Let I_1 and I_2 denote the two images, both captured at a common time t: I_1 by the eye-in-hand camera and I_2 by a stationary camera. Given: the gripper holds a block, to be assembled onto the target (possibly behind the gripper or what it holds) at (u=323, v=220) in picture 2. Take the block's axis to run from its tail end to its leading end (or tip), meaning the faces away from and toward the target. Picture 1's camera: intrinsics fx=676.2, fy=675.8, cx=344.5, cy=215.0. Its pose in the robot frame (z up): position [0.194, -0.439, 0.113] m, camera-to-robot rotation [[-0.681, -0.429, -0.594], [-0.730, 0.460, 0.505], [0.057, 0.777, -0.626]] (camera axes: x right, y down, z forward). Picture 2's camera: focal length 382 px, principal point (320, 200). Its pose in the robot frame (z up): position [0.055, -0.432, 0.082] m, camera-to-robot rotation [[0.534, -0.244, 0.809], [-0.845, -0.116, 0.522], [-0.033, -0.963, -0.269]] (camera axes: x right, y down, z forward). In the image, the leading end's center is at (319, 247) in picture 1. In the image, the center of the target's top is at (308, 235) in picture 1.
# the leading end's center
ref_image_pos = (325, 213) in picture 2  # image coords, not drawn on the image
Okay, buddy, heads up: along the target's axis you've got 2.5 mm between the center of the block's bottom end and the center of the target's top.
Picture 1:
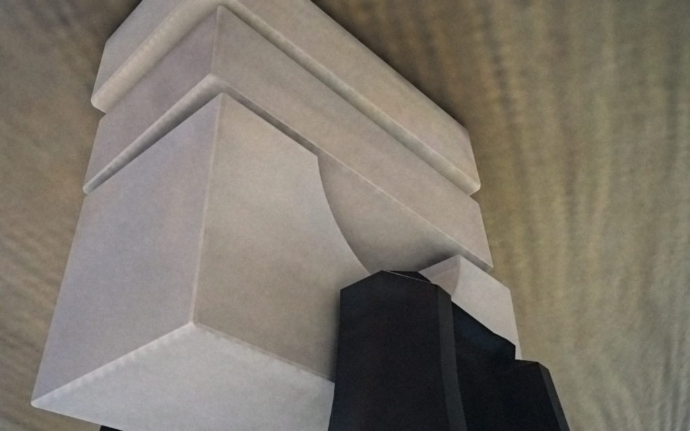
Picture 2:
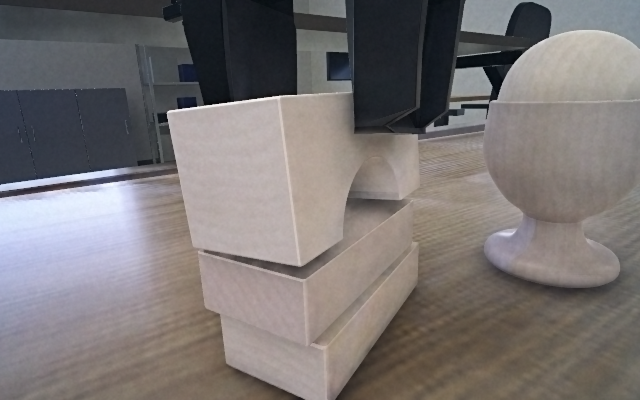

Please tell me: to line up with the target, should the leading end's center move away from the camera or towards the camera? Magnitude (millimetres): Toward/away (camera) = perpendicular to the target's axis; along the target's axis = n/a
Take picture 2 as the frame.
2 mm away
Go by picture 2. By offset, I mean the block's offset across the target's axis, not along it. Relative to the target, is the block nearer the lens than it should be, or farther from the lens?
Nearer
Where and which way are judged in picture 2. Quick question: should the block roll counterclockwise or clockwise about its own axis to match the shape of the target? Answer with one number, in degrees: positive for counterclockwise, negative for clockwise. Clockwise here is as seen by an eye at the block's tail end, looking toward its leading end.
0.8
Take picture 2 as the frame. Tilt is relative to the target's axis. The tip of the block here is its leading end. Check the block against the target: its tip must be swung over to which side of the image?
Left
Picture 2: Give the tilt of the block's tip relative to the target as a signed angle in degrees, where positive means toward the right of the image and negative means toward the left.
+3.9°
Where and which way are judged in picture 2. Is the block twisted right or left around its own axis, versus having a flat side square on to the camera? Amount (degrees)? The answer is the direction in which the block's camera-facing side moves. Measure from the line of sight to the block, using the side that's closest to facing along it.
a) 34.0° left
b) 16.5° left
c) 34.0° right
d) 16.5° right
a
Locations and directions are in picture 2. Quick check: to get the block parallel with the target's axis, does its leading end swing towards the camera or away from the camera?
Away
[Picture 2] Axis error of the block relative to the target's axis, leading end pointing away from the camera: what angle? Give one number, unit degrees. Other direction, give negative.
-1.8
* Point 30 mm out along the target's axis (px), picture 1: (313, 425)
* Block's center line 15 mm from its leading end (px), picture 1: (318, 338)
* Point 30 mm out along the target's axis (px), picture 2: (319, 103)
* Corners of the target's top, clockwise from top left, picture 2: (194, 250), (332, 189), (415, 199), (304, 280)
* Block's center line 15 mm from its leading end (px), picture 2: (319, 155)
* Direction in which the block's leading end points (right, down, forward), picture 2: [0.10, 0.97, 0.24]
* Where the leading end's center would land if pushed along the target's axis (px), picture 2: (325, 222)
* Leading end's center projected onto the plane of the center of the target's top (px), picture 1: (319, 233)
